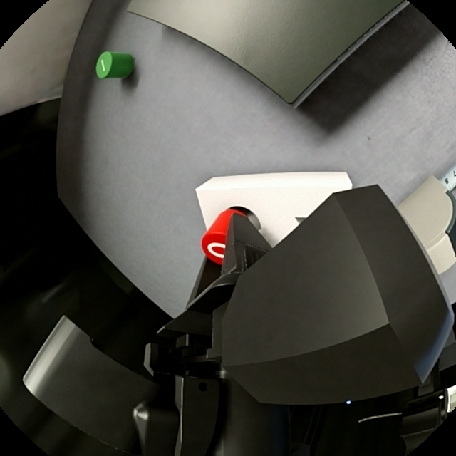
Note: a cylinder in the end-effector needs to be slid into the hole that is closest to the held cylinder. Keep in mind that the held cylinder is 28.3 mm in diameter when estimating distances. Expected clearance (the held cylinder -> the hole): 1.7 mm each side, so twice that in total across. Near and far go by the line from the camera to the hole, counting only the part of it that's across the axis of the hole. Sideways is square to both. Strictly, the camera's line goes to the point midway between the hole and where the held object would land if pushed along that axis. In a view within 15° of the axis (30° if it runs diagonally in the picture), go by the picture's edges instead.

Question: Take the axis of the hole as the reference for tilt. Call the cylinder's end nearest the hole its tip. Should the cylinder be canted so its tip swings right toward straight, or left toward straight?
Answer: Right

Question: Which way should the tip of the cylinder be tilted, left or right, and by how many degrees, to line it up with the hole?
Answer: Right, 5 degrees

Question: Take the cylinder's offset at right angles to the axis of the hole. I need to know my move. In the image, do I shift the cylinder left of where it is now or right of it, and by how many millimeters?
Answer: Right of it, 3 mm

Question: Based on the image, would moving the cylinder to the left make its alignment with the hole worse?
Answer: Yes

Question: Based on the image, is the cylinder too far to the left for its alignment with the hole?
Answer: Yes
